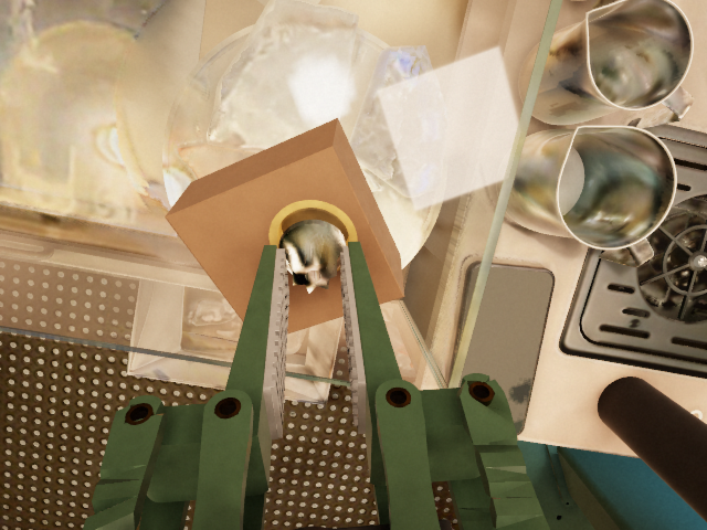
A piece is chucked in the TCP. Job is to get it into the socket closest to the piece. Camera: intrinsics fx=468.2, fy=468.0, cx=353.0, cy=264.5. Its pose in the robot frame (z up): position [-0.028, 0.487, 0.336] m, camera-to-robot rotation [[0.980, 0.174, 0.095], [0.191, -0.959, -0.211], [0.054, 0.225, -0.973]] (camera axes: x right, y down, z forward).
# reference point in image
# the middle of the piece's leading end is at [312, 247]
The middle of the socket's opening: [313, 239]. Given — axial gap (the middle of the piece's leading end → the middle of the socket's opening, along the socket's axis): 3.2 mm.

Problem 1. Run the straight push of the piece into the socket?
No. Swing the piece's rear end 7 deg to the left and 3 deg toward the viewer, pivoting on its leading end. Shift the piece 1.6 mm toward the viewer. Then push it straight in.
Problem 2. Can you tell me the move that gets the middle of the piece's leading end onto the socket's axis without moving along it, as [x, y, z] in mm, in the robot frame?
[-0.4, 1.5, 0.6]
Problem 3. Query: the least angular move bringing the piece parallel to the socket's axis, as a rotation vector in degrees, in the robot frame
[-3, -7, -3]
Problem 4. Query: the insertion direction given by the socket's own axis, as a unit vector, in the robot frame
[0.01, 0.37, -0.93]
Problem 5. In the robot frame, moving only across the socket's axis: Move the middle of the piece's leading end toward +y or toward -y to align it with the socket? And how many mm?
+y, 1.5 mm
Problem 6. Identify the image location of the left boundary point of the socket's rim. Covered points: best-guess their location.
[277, 232]
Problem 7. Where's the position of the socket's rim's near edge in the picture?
[319, 208]
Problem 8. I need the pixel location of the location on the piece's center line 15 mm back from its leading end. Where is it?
[313, 271]
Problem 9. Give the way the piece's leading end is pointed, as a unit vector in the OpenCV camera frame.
[-0.08, -0.62, 0.78]
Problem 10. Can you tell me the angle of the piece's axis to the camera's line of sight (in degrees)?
37 deg
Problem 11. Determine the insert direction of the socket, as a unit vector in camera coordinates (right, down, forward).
[0.03, -0.56, 0.83]
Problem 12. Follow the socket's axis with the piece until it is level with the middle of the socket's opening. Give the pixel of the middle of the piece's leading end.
[313, 243]
